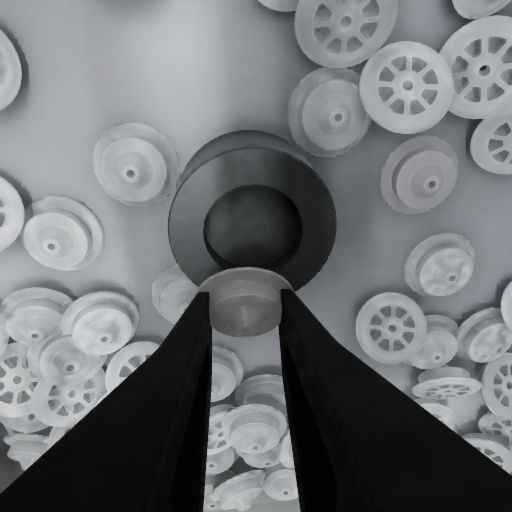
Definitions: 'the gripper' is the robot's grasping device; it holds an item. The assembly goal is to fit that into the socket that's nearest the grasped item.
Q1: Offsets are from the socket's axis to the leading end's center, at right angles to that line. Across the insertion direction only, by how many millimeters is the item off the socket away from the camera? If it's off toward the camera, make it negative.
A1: +14.7 mm
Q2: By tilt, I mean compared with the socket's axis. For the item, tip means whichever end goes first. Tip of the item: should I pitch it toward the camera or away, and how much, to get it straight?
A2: Away, 22°
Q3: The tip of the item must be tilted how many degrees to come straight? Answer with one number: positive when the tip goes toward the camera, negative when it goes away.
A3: -22°
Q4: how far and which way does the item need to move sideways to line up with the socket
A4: 4.7 mm right
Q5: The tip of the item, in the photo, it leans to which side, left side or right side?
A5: right
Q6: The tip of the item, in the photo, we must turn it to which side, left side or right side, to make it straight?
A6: left
